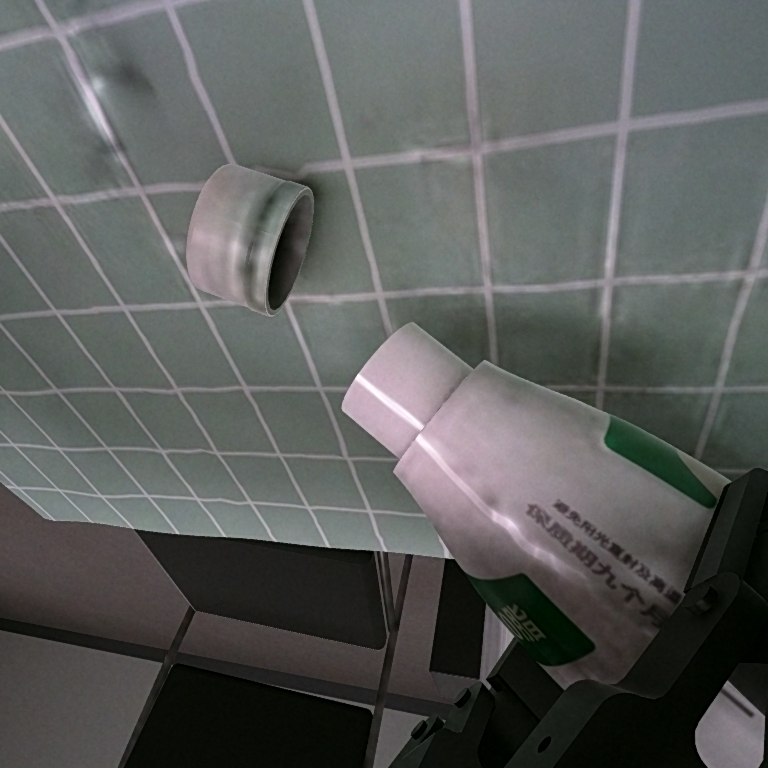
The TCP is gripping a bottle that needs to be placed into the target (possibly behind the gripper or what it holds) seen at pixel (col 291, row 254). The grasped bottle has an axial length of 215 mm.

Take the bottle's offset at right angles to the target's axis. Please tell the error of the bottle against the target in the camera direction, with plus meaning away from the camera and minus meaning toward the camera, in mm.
-13.0 mm

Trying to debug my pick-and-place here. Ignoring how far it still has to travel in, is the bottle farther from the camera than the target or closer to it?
Closer

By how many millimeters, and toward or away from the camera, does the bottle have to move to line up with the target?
13.0 mm away from the camera.

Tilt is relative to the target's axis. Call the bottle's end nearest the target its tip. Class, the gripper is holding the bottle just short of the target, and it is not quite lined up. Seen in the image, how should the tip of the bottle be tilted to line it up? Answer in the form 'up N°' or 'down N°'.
down 19°

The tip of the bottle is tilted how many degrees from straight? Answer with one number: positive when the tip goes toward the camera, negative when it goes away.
-14°

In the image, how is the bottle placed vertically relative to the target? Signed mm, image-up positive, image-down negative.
-21.4 mm

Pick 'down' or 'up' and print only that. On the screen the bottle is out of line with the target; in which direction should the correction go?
up
